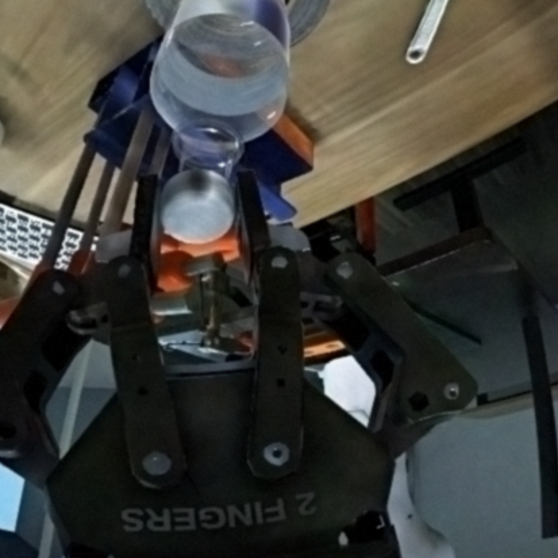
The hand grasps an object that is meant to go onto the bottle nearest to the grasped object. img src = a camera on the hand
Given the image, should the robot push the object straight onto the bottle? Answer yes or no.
No. Tilt the object's back end 8 degrees left and 16 degrees away from the camera, pivoting on its leading end. Shift the object 0.003 m away from the camera. Then slide it straight on.
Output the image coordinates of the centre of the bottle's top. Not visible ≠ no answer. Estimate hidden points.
(204, 170)
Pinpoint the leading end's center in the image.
(197, 197)
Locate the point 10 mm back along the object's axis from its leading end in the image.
(198, 216)
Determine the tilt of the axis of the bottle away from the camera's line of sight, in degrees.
53 degrees
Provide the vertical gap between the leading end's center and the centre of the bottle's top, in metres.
0.016 m
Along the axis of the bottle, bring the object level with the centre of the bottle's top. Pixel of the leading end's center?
(202, 164)
